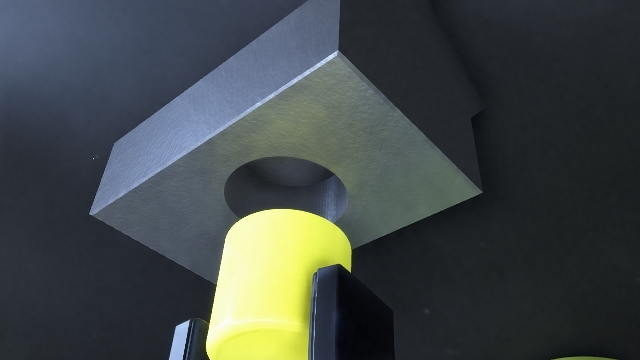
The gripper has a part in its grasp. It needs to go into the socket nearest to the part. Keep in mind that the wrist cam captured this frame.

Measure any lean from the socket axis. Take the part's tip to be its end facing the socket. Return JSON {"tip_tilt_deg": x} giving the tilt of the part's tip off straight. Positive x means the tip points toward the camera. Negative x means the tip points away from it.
{"tip_tilt_deg": -4}
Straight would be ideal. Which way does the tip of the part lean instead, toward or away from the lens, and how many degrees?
Away from the lens, 4°
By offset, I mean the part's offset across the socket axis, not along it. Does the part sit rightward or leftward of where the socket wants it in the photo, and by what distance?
Rightward, 1.8 mm
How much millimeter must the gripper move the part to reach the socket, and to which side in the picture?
1.8 mm to the left
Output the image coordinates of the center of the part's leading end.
[288, 250]
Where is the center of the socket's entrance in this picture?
[286, 198]
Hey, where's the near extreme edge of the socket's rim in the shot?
[289, 156]
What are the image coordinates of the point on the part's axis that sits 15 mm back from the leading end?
[282, 303]
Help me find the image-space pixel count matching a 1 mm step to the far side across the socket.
2.4
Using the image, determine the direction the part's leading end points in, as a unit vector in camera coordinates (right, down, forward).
[0.05, -0.72, 0.69]
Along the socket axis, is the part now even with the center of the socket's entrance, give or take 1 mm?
no
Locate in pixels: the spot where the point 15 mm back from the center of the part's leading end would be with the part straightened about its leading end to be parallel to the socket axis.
[283, 305]
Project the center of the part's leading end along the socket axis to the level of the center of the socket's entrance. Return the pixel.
[292, 198]
